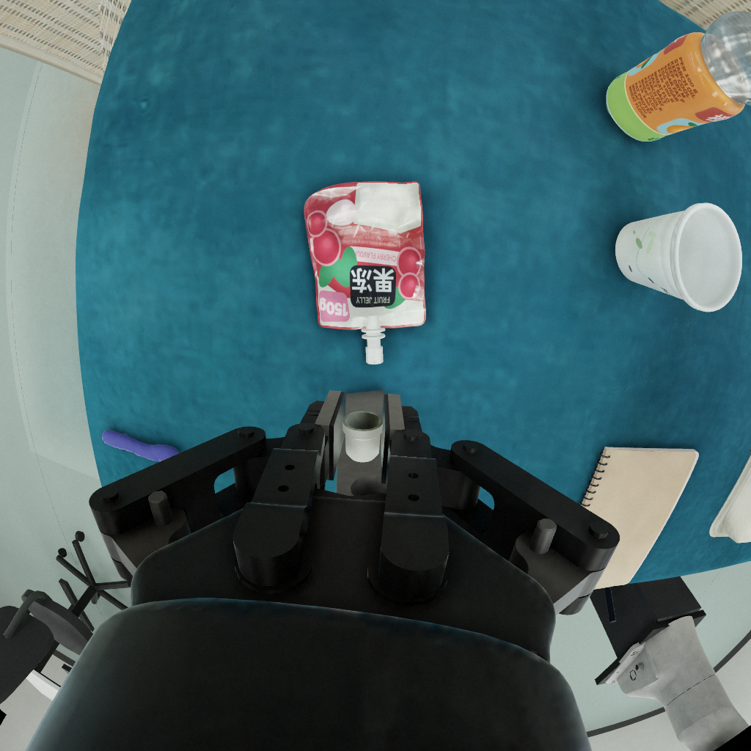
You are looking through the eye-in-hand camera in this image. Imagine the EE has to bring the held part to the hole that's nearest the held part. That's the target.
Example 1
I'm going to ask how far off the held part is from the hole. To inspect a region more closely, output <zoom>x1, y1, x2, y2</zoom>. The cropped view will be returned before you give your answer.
<zoom>240, 340, 440, 540</zoom>
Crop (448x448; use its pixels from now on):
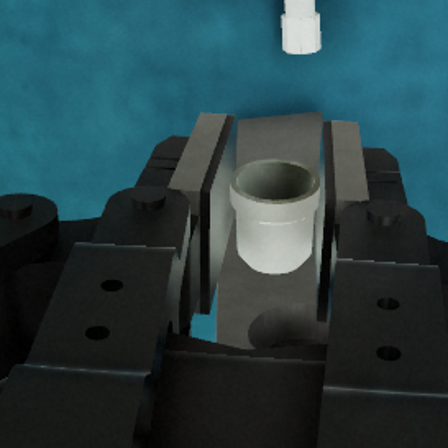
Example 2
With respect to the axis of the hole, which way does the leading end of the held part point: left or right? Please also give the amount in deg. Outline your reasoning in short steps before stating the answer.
Leading end at [274, 256]
10 mm back along its center line: [275, 212]
If it were straight, that would be at [269, 210]
The difference has a component of 5.5 px right
At about 5.32 px/mm, that's 5.5 / 5.32 = 1.0 mm
Its tail end leans asin(1.0 / 10) = 6° that way, so its leading end points left
Answer: 6° left
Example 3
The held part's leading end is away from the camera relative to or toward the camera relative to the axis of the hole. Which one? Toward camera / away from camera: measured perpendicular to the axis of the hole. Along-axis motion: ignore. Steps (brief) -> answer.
Leading end at [274, 256], hole at [294, 329]
Gap along the axis ≈ 25.8 mm
Pushed straight in, it lands at [286, 361]
Its miss has a component of 30.7 px toward the camera
Scale that way ≈ 2.74 px/mm
Offset = 30.7 / 2.74 = 11.2 mm
Answer: Toward
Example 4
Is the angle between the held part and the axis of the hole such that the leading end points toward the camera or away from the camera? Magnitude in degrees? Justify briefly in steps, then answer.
If it were straight, the held part would be seen about 60° from end-on
It's seen about 56° from end-on
Its tail end leans 60 - 56 = 4° toward the camera, so its leading end points away from the camera
Answer: 4° away
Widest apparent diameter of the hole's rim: 93 px
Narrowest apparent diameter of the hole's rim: 54 px
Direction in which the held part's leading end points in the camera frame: [-0.03, 0.92, 0.38]
